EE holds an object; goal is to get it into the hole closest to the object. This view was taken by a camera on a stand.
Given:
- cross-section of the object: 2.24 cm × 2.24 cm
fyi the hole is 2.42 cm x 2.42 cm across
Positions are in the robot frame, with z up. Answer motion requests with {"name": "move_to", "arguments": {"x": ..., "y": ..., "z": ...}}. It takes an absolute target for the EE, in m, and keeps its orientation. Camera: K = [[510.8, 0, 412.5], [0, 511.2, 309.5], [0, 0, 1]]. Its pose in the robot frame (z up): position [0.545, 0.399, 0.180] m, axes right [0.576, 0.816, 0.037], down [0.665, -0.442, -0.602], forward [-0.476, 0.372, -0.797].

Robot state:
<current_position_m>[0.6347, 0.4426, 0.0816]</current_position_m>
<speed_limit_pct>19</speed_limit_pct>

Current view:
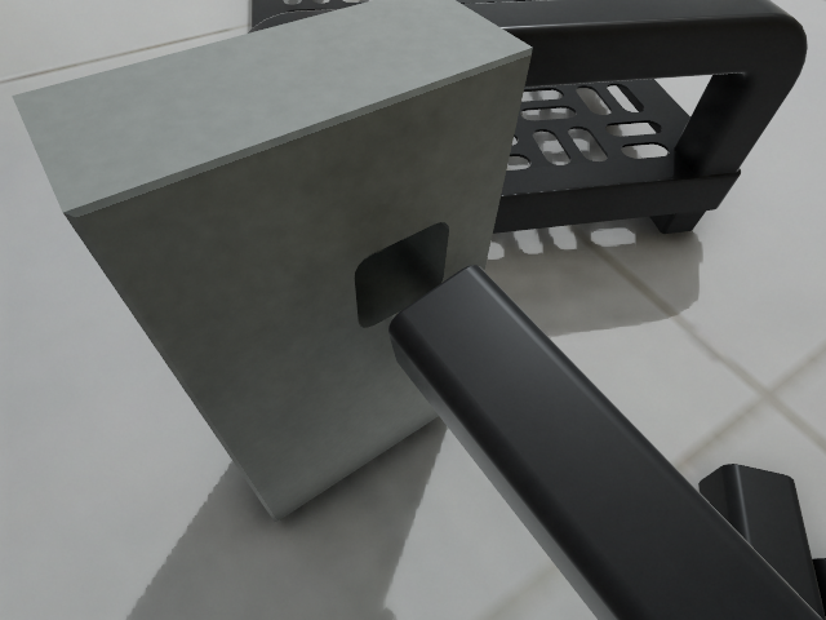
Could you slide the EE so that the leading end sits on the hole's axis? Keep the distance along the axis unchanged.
{"name": "move_to", "arguments": {"x": 0.6347, "y": 0.4437, "z": 0.0799}}
